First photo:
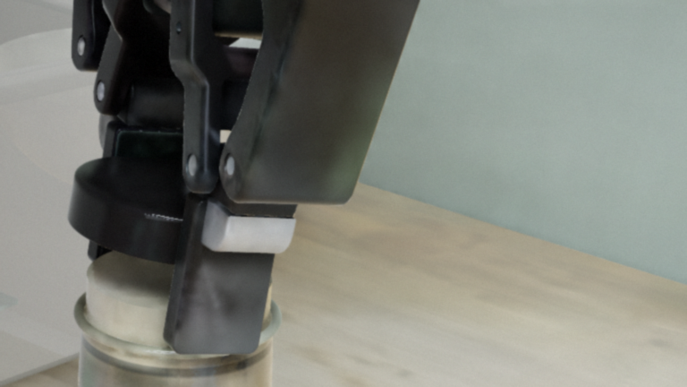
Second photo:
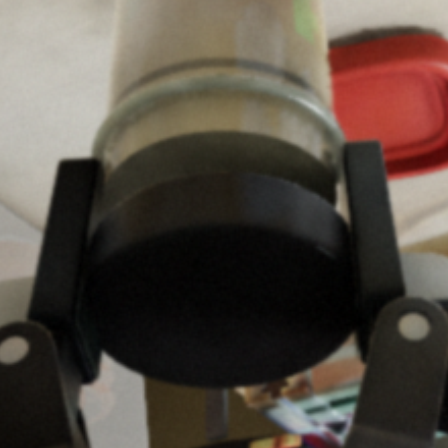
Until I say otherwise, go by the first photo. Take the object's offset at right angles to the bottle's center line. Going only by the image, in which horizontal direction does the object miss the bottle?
Leftward

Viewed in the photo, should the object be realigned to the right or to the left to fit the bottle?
Right

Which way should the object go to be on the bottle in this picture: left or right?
right

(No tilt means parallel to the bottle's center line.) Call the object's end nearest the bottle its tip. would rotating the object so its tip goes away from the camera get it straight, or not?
yes

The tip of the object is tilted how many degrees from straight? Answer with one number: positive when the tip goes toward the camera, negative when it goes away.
+3°

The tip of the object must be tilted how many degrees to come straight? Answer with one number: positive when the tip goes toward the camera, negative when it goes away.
-3°

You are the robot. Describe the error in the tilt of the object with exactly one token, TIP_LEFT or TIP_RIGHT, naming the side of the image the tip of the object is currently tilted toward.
TIP_LEFT

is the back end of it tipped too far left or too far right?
right

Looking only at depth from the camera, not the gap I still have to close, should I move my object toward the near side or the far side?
Toward the far side.
